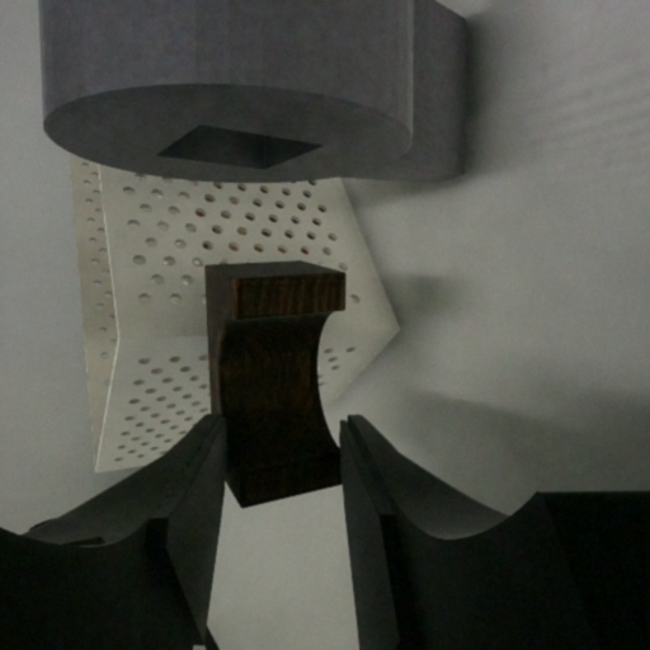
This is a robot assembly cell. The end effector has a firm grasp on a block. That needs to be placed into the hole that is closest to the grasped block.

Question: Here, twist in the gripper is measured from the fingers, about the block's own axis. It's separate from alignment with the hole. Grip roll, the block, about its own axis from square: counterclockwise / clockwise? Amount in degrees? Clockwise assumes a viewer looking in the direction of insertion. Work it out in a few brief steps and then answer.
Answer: Across its leading end, its midline runs from (217, 270) to (322, 265)
Square in the fingers, that would run from (216, 268) to (327, 268)
So it's rolled about 22° clockwise
So: 22° clockwise

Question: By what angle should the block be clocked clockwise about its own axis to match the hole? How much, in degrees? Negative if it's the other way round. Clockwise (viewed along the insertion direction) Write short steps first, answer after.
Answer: Across its leading end, its midline runs from (217, 270) to (322, 265)
Matched to the hole, that would run from (220, 271) to (318, 264)
So it's rolled about 8° counterclockwise
So: 8

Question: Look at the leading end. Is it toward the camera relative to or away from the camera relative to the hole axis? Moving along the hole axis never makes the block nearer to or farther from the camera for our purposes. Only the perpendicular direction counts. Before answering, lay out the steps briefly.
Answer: Leading end at (272, 268), hole at (237, 150)
Gap along the axis ≈ 29.3 mm
Pushed straight in, it lands at (270, 154)
Its miss has a component of 3.2 px away from the camera
Scale that way ≈ 0.97 px/mm
Offset = 3.2 / 0.97 = 3.3 mm
So: Away

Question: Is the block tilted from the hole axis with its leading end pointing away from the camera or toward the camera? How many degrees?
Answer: 9° toward

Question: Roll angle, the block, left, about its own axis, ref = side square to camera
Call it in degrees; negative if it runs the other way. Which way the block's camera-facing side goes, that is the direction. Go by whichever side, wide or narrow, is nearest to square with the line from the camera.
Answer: -20

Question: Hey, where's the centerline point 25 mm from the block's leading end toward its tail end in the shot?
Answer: (273, 359)

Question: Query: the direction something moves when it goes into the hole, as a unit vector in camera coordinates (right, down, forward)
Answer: [-0.01, -1.00, -0.07]

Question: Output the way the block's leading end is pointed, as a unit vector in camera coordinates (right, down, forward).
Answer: [0.01, -0.97, -0.23]

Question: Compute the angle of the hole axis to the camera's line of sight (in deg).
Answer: 76

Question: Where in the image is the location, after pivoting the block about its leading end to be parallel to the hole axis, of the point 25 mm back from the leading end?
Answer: (273, 362)

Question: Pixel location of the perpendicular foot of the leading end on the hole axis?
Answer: (239, 267)

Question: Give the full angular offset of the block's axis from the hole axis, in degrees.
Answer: 9
